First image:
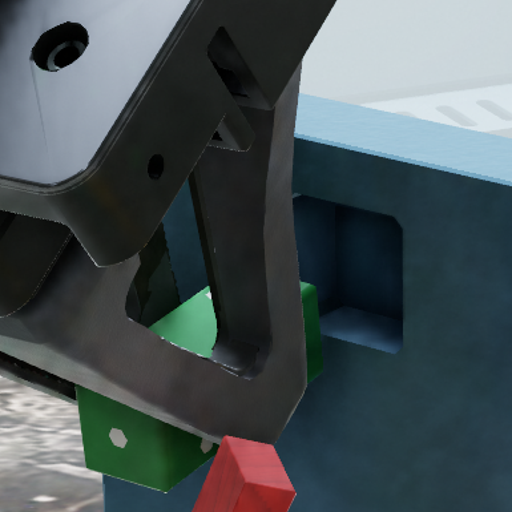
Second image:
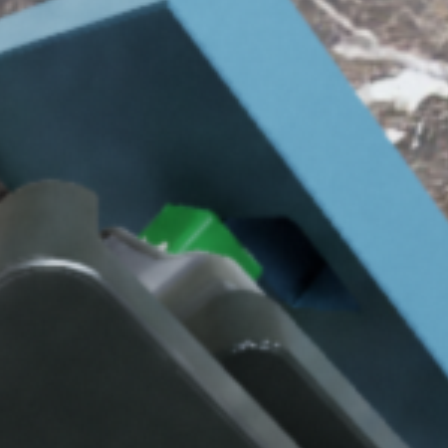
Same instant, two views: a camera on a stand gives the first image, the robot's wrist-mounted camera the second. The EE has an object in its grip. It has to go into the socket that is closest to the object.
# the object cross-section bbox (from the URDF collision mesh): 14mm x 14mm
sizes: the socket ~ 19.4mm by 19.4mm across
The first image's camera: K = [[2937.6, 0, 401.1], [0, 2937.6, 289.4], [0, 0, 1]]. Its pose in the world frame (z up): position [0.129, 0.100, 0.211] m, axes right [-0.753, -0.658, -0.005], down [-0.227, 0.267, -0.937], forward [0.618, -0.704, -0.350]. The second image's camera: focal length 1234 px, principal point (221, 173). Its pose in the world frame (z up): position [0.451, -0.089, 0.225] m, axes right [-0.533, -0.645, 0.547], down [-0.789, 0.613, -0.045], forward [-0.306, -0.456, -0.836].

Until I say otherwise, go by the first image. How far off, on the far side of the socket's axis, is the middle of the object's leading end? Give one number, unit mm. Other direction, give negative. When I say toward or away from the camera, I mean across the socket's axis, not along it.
11.4
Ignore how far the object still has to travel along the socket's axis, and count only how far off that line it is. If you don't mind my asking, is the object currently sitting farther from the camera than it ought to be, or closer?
farther
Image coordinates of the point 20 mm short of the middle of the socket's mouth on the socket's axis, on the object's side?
(249, 316)
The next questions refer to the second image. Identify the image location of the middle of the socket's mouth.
(289, 264)
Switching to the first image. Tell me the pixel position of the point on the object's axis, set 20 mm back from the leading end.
(193, 382)
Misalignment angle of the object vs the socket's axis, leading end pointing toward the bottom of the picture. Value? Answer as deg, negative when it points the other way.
-8
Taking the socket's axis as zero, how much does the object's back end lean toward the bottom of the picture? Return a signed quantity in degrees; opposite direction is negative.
8
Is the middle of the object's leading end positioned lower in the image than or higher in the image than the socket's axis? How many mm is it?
1.9 mm lower
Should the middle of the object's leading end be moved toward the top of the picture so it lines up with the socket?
Yes
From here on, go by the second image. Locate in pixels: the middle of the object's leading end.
(217, 234)
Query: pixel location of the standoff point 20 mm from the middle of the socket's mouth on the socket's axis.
(208, 362)
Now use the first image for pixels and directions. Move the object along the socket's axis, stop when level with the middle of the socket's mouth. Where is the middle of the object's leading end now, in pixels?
(294, 311)
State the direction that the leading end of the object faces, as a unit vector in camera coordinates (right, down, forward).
[0.55, -0.42, 0.73]
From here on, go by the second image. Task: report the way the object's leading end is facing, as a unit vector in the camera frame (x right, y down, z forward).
[0.63, -0.71, 0.30]
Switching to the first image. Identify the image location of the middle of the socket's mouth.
(344, 273)
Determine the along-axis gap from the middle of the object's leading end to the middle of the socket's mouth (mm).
2.7
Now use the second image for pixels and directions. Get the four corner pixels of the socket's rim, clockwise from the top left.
(216, 218), (291, 216), (365, 312), (287, 306)
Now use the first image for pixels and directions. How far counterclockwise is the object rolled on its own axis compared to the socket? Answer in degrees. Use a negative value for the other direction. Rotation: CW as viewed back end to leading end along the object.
-1
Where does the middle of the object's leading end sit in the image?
(282, 317)
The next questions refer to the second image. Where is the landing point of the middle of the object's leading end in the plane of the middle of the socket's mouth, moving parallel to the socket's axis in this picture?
(227, 222)
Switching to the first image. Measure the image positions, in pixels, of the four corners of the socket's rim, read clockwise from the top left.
(286, 190), (402, 218), (403, 356), (289, 325)
